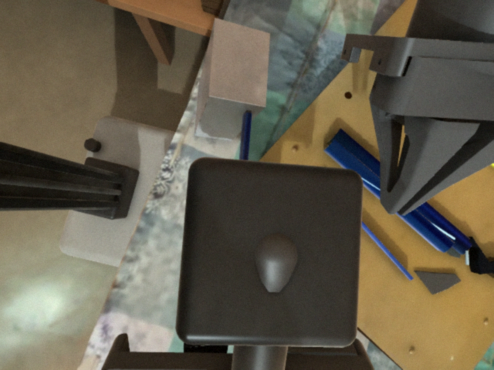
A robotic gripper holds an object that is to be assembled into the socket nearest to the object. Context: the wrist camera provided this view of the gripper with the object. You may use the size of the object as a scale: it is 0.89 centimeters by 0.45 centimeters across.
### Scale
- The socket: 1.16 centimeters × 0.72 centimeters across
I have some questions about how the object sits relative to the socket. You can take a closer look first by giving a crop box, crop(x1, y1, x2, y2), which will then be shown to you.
crop(210, 70, 310, 170)
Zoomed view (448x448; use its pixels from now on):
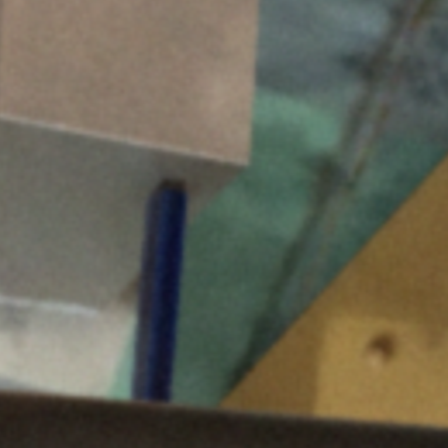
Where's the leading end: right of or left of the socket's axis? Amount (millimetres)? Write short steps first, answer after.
Leading end at (167, 194), socket at (174, 193)
Gap along the axis ≈ 1.9 mm
Pushed straight in, it lands at (168, 183)
Its miss has a component of 7.3 px left
Scale that way ≈ 5.91 px/mm
Offset = 7.3 / 5.91 = 1.2 mm
Answer: 1.2 mm left
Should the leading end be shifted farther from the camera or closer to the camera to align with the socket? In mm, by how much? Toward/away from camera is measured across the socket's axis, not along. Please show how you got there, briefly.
Leading end at (167, 194), socket at (174, 193)
Gap along the axis ≈ 1.9 mm
Pushed straight in, it lands at (168, 183)
Its miss has a component of 9.2 px closer to the camera
Scale that way ≈ 2.26 px/mm
Offset = 9.2 / 2.26 = 4.1 mm
Answer: 4.1 mm farther
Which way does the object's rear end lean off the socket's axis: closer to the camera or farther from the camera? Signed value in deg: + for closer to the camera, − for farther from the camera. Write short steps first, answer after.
If it were straight, the object would be seen about 69° from end-on
It's seen about 77° from end-on
Its rear end leans 77 - 69 = 8° farther from the camera, so its leading end points closer to the camera
Answer: -8
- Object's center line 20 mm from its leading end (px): (157, 314)
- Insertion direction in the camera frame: [0.06, -0.99, 0.09]
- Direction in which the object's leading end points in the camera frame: [0.08, -1.00, -0.05]
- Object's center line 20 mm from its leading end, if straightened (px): (159, 311)
